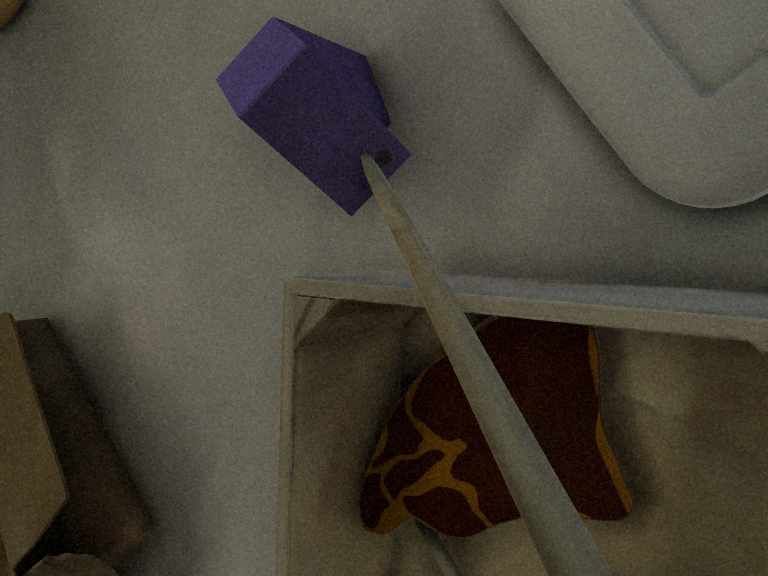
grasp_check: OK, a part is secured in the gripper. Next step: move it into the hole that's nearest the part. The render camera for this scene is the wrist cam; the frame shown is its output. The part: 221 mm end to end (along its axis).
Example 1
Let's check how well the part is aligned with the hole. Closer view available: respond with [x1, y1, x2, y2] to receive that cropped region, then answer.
[300, 100, 420, 220]
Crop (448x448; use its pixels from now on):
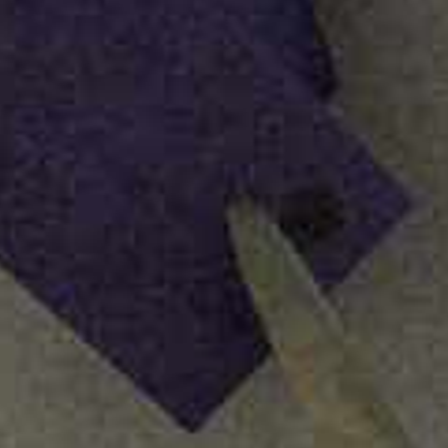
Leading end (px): (242, 210)
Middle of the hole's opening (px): (312, 219)
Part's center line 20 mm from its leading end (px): (284, 292)
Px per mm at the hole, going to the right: 12.6
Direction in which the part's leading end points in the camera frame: [-0.17, -0.45, 0.88]
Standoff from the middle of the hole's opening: 1.2 mm
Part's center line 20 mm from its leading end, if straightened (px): (336, 310)
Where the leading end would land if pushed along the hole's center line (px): (236, 204)

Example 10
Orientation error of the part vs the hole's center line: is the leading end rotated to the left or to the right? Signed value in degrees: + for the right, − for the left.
10.4

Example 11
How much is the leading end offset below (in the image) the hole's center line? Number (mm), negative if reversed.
-1.9

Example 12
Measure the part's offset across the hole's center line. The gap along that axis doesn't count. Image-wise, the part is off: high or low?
High

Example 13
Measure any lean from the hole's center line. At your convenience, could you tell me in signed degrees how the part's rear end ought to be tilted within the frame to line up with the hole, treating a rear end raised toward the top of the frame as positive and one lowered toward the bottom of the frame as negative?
-4.8°

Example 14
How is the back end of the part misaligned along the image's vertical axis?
Tilted up
